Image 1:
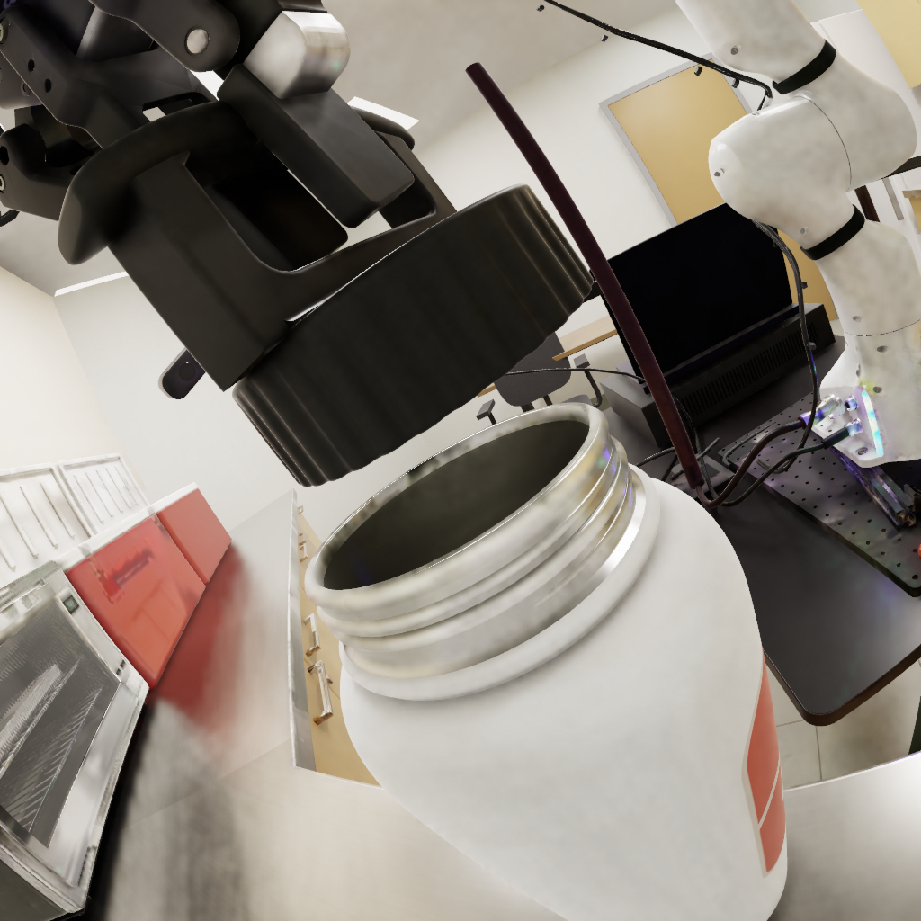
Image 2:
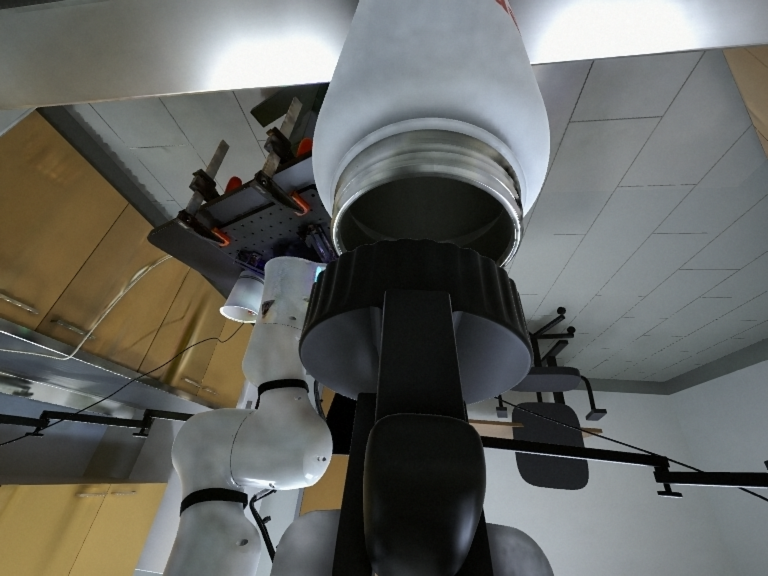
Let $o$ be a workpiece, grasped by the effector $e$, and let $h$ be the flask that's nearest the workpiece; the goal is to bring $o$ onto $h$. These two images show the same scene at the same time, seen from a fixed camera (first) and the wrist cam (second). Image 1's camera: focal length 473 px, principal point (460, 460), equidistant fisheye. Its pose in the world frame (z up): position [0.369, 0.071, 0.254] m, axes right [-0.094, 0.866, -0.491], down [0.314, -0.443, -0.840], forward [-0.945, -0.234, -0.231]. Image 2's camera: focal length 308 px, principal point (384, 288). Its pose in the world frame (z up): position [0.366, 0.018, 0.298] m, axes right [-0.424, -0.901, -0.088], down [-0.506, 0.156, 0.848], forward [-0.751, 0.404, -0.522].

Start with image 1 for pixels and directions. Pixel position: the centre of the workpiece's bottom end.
(440, 374)
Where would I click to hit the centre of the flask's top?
(444, 485)
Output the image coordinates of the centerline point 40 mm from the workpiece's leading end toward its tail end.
(322, 210)
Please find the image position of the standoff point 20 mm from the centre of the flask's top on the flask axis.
(387, 391)
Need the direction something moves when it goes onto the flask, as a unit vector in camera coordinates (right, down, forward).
[0.49, 0.84, 0.23]
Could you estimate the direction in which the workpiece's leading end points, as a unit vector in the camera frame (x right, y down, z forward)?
[0.55, 0.76, 0.34]
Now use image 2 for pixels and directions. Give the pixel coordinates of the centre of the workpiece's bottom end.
(411, 311)
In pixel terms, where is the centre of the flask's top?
(422, 248)
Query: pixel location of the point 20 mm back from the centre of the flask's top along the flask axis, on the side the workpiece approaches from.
(421, 299)
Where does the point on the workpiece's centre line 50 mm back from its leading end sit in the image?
(406, 479)
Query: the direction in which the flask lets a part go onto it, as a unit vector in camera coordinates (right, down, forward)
[0.09, -0.85, 0.52]
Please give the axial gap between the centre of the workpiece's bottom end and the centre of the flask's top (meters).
0.017 m
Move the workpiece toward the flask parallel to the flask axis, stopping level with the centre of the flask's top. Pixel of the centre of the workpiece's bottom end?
(413, 270)
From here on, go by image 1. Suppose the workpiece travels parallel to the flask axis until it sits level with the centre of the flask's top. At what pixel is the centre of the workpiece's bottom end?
(483, 449)
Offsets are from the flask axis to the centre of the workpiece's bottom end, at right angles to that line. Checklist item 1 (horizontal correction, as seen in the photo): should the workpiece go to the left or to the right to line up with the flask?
Left
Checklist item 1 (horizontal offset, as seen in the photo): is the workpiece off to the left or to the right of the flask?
Right
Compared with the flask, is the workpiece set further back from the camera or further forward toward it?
Further back
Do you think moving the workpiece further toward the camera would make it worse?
No
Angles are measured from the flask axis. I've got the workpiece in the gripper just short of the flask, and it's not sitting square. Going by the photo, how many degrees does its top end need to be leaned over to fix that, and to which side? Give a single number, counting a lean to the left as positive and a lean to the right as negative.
-5°
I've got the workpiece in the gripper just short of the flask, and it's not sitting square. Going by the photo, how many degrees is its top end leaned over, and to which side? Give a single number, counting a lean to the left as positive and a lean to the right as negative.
5°
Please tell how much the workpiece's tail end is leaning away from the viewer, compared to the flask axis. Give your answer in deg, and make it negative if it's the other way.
-6
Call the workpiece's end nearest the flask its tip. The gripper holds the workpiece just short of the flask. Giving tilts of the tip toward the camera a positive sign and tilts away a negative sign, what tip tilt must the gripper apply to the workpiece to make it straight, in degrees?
+6°
